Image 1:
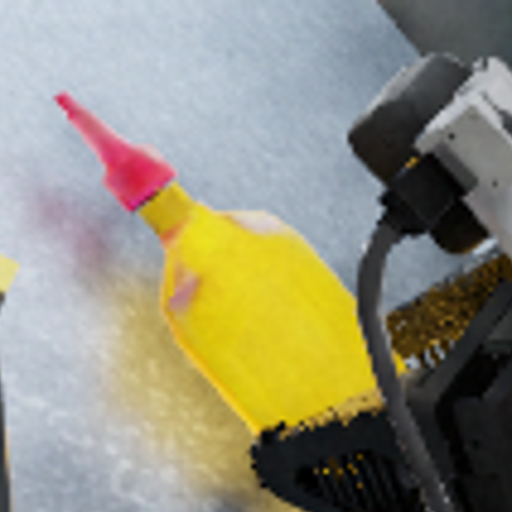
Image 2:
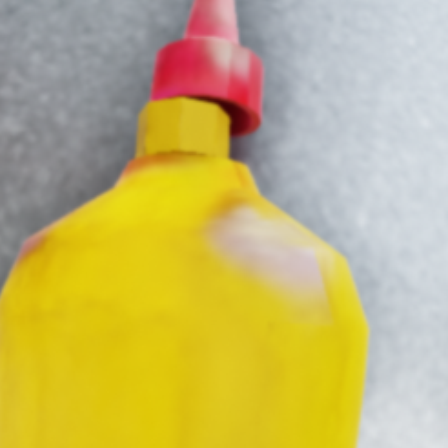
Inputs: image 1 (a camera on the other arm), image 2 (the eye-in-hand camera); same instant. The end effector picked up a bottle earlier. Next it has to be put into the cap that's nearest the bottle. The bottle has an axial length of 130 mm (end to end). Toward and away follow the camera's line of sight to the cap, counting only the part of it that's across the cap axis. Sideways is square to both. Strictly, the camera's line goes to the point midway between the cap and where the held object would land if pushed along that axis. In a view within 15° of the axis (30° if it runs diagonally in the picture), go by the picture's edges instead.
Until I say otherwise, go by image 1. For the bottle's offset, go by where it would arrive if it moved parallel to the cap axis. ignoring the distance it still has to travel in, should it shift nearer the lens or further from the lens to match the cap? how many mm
further from the lens, 4.6 mm
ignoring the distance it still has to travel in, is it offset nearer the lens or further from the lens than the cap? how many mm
nearer the lens, 4.6 mm
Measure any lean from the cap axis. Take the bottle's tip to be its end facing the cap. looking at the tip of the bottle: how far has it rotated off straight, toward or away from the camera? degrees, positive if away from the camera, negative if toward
-4°
